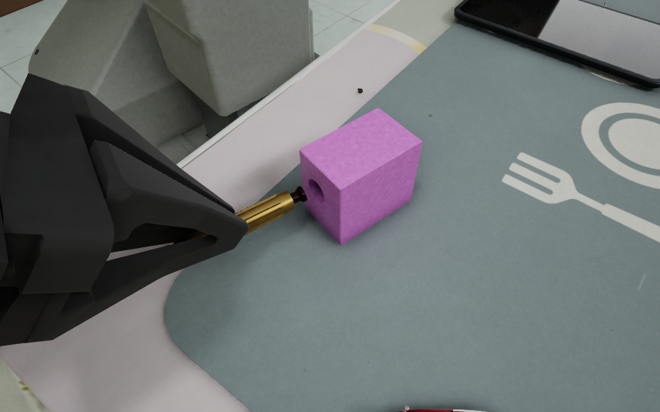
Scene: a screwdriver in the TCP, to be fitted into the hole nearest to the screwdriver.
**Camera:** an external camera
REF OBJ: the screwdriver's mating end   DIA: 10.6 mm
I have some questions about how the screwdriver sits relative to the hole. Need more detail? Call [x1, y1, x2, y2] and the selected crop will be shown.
[230, 130, 350, 250]
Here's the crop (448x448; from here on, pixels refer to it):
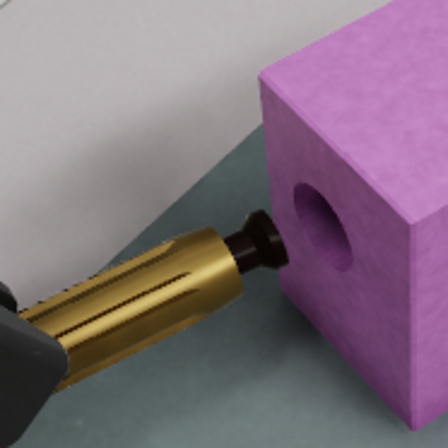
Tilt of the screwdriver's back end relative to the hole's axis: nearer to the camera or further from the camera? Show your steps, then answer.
If it were straight, the screwdriver would be seen about 71° from end-on
It's seen about 77° from end-on
Its back end leans 77 - 71 = 6° further from the camera, so its leading end points nearer to the camera
=> further
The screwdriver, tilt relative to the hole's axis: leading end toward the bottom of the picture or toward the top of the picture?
down
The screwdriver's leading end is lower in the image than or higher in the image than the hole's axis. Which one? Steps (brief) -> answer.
Leading end at (275, 235), hole at (322, 227)
Gap along the axis ≈ 6.1 mm
Pushed straight in, it lands at (314, 213)
Its miss has a component of 16.3 px toward the top of the picture
Scale that way ≈ 7.96 px/mm
Offset = 16.3 / 7.96 = 2.0 mm
=> higher
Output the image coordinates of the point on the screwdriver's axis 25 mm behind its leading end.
(93, 325)
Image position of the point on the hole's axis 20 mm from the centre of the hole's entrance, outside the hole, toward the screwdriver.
(189, 304)
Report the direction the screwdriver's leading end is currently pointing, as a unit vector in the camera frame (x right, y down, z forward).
[0.86, -0.44, 0.27]
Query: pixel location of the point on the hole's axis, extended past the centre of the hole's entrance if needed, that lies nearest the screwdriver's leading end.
(282, 250)
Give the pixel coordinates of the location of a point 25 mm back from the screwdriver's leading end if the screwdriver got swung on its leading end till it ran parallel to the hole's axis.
(102, 335)
